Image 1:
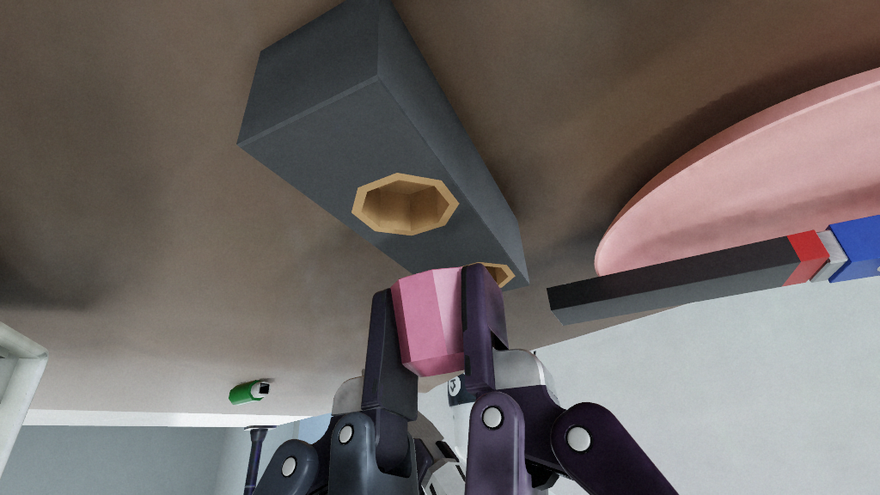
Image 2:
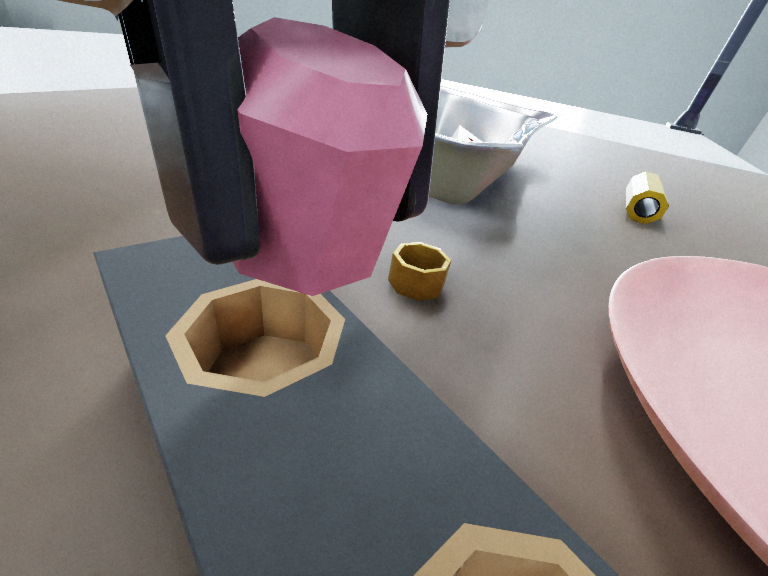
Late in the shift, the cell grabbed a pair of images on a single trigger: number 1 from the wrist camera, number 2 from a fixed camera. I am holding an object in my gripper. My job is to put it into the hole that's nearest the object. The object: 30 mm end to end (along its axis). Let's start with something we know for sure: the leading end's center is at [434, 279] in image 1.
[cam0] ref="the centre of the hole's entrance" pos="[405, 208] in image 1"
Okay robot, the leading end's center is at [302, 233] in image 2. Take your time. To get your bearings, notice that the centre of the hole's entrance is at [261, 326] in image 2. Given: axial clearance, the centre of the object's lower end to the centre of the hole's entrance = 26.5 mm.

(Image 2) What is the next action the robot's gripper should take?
Swing the object's tail end 6 degrees to the left and 13 degrees further from the camera, pivoting on its leading end. Shift the object 8.8 mm to the left and 4.5 mm further from the camera. Then guide it straight in.
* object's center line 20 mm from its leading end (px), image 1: [444, 339]
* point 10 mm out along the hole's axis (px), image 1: [405, 231]
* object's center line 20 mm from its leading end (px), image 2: [321, 127]
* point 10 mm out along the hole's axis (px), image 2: [258, 292]
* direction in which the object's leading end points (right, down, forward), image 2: [-0.29, 0.65, 0.70]
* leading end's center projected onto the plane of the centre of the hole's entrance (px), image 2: [302, 337]
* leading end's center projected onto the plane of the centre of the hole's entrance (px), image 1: [430, 213]
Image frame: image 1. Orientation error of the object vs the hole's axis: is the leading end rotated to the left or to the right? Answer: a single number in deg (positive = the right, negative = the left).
-7
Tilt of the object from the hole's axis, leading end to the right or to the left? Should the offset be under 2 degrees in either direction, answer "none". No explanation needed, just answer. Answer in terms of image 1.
left
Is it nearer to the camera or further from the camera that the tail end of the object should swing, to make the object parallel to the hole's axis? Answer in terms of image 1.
nearer
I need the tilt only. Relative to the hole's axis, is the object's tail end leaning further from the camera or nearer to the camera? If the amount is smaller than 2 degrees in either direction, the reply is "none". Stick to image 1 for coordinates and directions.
further
